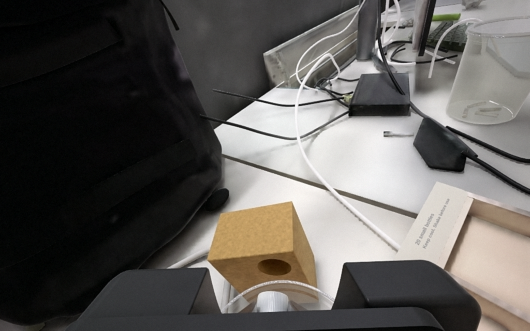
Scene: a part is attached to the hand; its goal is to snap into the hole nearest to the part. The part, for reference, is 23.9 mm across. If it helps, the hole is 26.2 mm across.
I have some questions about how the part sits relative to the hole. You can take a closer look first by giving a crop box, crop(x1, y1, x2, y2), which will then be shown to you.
crop(230, 231, 330, 331)
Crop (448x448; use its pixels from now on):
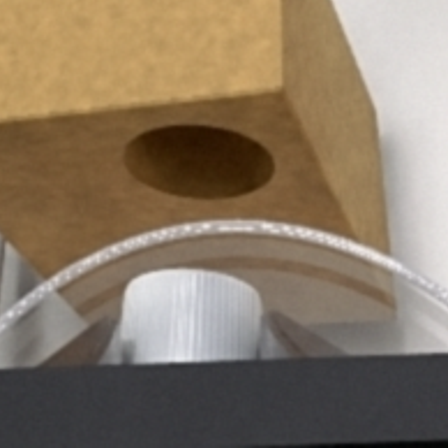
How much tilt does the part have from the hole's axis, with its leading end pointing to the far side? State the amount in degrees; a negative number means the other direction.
0
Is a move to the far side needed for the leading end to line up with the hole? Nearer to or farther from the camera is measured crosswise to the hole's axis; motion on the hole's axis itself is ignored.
Yes
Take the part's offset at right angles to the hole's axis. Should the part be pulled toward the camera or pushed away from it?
pushed
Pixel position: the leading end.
[193, 294]
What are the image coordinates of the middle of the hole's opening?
[198, 163]
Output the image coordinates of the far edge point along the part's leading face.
[191, 319]
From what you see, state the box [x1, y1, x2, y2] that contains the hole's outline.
[122, 124, 275, 199]
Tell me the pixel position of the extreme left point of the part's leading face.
[124, 289]
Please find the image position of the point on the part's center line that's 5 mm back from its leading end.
[191, 331]
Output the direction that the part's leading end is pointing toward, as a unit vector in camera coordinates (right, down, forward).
[0.07, -0.63, 0.77]
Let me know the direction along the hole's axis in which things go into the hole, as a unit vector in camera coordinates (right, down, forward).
[0.08, -0.63, 0.78]
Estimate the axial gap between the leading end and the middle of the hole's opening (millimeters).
20.9 mm
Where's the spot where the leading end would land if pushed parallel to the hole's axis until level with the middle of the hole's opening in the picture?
[199, 158]
